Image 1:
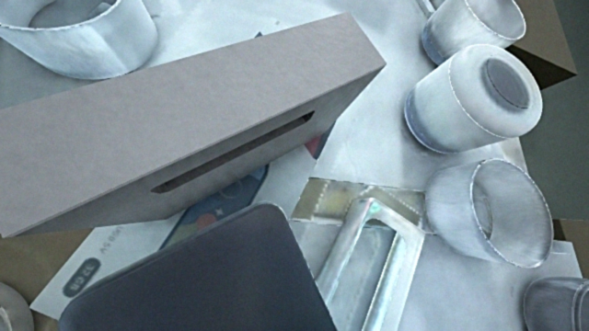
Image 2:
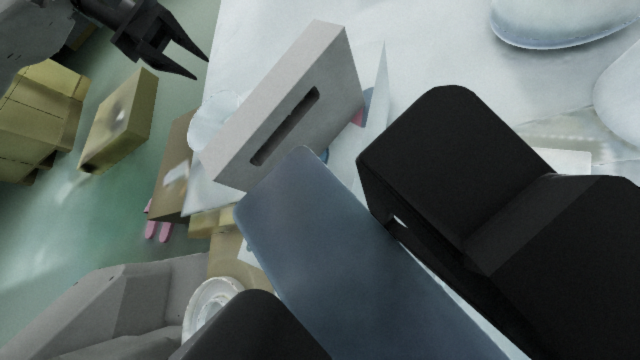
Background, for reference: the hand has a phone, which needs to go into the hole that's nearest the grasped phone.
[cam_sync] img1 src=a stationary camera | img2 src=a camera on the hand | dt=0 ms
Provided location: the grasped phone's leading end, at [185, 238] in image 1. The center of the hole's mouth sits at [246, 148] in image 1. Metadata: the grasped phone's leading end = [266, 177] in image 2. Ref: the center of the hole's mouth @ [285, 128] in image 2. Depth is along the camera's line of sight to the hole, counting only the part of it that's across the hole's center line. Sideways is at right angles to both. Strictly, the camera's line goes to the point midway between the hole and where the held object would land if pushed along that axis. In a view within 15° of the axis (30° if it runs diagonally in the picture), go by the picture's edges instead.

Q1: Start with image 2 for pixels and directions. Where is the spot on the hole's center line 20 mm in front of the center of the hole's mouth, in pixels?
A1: [300, 140]
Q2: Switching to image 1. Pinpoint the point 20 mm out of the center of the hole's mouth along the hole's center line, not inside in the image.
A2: [269, 186]
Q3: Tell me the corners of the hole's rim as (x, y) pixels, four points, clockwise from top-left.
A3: [146, 191], [316, 109], [309, 121], [163, 194]
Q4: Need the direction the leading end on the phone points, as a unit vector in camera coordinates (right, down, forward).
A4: [-0.41, -0.91, -0.02]
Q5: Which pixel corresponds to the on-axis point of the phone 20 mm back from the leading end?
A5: [208, 288]
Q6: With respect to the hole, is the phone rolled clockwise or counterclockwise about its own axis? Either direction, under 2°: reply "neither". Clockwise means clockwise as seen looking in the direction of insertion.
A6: neither
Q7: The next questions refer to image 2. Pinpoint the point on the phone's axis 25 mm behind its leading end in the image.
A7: [286, 203]
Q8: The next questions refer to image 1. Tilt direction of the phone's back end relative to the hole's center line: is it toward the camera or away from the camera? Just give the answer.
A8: away
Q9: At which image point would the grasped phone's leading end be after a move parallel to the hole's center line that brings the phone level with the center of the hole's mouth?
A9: [158, 188]
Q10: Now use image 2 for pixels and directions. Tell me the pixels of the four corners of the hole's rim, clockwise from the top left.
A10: [314, 84], [321, 96], [259, 167], [247, 161]
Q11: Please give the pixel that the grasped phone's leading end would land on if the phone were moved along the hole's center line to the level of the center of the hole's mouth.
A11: [253, 161]
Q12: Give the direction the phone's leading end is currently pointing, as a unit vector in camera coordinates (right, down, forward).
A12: [-0.62, -0.69, 0.36]
